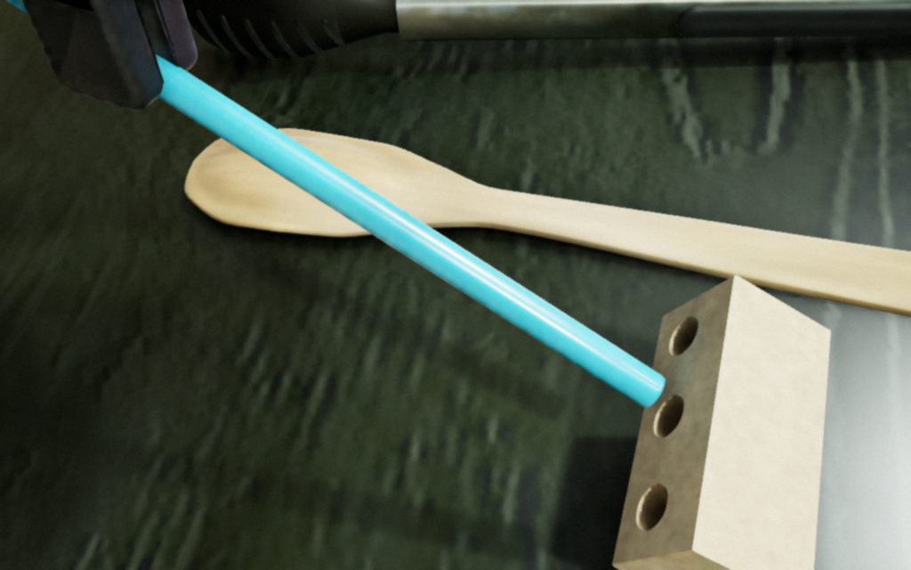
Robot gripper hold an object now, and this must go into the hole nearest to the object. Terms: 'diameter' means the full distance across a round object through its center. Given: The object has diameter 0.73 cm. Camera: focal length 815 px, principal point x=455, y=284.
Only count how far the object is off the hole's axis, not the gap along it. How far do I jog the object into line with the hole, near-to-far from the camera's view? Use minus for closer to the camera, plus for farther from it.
-2.8 mm
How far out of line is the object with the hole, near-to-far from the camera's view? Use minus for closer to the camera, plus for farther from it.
+2.8 mm
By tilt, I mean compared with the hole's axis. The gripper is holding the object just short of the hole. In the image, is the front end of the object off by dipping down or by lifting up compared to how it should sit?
down
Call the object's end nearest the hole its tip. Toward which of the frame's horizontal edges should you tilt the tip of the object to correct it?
Toward the top edge
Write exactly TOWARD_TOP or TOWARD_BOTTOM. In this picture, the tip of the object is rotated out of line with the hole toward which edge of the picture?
TOWARD_BOTTOM
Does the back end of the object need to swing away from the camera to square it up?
No
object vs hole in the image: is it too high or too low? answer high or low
high
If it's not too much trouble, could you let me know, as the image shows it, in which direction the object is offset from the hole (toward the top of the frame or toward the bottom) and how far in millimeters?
Toward the top of the frame, 2.7 mm
